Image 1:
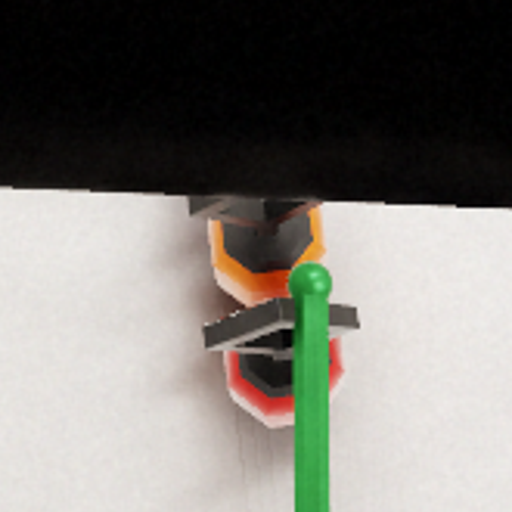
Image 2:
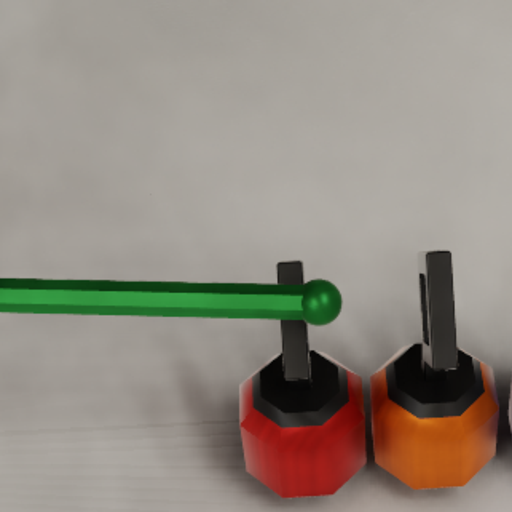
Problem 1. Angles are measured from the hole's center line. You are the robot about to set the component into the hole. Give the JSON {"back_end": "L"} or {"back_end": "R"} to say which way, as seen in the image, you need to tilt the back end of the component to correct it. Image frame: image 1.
{"back_end": "R"}
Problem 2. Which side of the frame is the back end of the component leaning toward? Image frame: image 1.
Left
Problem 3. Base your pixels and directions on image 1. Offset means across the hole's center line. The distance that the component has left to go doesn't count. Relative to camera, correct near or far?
Far
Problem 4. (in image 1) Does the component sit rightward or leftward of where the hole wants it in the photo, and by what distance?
Rightward, 5 mm
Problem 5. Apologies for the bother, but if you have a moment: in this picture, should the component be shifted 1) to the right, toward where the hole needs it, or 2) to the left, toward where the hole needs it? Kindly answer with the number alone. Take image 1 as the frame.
2
